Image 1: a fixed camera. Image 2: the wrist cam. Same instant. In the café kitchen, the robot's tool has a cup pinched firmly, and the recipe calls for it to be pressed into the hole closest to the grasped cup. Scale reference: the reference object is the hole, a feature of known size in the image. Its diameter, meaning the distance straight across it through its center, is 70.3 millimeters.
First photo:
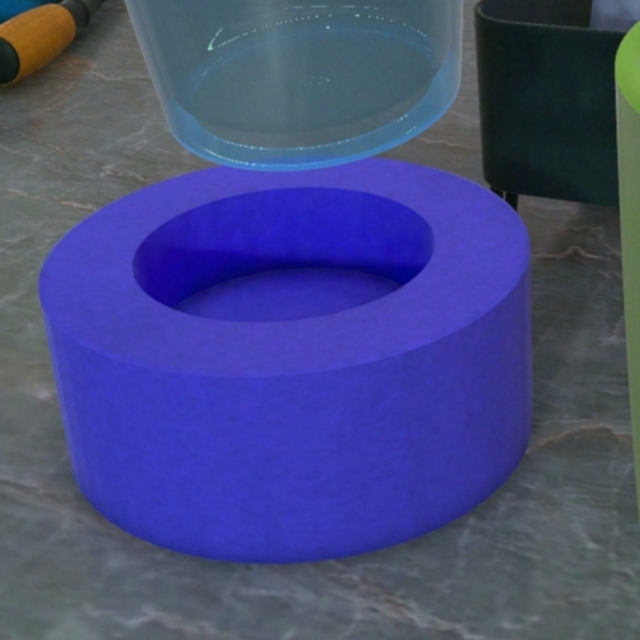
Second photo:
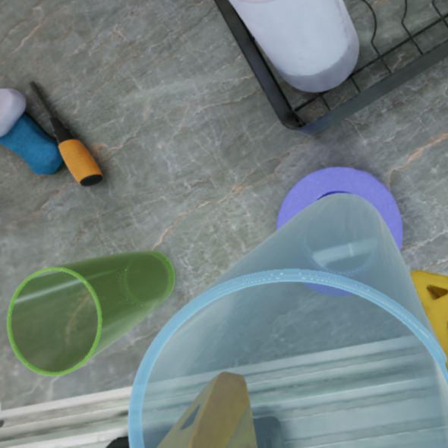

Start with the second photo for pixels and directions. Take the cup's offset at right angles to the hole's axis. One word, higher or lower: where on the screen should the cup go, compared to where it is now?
lower
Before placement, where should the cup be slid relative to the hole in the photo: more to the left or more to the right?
It should be slid more to the left.
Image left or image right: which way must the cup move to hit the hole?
Image left
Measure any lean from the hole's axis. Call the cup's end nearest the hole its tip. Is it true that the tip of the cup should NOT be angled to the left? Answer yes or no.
yes
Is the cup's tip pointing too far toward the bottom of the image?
No
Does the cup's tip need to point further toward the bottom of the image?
Yes
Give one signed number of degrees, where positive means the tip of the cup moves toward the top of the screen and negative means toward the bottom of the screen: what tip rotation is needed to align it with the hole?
-7
